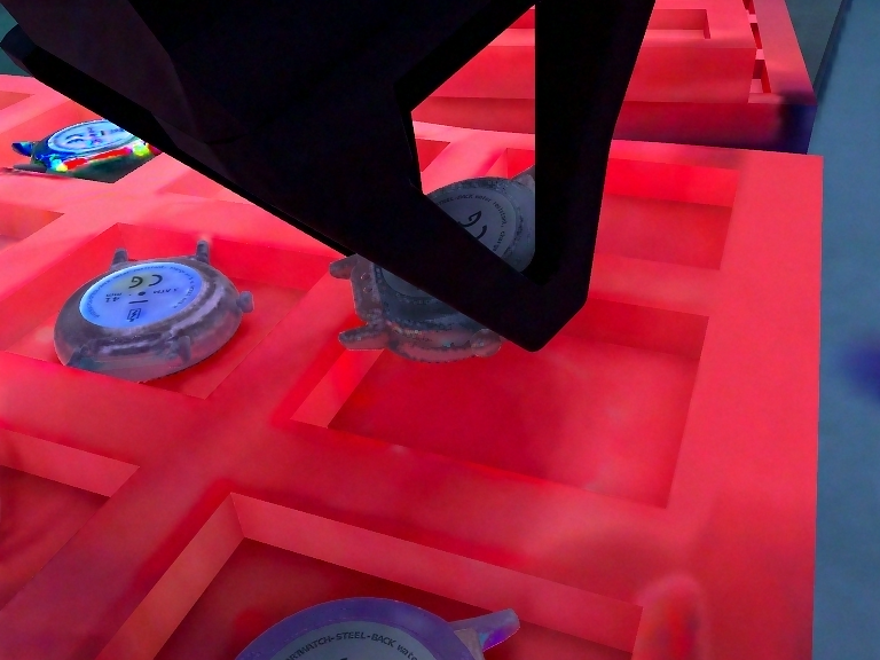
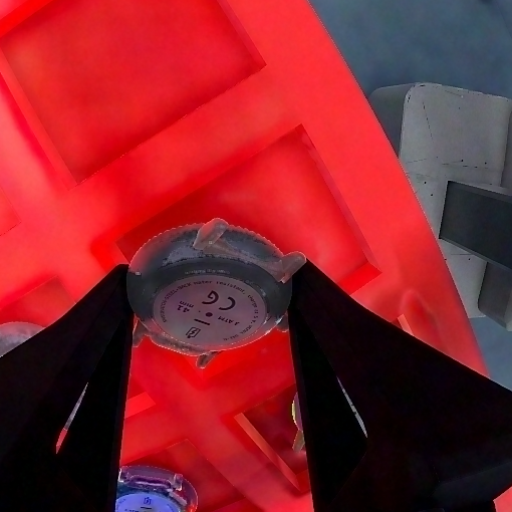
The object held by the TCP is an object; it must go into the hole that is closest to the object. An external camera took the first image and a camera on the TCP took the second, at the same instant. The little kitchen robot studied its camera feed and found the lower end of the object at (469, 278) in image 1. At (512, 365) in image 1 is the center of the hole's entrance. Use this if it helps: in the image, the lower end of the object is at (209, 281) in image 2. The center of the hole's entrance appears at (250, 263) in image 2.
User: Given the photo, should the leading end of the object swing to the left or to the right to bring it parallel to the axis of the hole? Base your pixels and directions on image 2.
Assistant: Left
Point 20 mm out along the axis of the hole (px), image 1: (512, 279)
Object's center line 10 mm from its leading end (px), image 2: (209, 310)
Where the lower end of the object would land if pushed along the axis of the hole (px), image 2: (207, 264)
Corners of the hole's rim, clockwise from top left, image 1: (408, 268), (710, 316), (669, 513), (288, 421)
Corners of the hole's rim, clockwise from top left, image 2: (101, 246), (301, 122), (383, 271), (203, 381)

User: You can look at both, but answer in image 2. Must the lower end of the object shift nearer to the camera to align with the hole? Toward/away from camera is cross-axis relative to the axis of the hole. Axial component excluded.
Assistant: No
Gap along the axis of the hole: 14 mm
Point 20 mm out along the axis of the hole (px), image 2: (261, 289)
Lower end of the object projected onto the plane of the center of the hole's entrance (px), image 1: (471, 336)

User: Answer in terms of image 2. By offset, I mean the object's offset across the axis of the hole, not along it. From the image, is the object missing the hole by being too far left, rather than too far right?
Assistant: Yes

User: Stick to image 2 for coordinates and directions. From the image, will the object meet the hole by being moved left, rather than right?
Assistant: No

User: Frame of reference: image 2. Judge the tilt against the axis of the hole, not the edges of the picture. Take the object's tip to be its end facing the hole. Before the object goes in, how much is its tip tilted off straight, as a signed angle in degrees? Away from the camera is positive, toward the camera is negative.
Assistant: -22.6°

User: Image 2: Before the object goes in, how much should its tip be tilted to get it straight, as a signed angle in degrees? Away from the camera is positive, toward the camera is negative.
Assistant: +22.6°
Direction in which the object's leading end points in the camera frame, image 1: [0.41, 0.60, 0.68]

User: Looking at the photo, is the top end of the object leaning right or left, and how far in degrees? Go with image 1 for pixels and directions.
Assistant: Left, 20.6°

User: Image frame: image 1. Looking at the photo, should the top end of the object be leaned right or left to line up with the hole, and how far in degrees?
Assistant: Right, 20.6°

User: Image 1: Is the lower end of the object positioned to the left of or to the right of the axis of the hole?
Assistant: Left

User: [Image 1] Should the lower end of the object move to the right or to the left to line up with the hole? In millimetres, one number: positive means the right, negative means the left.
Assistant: 8
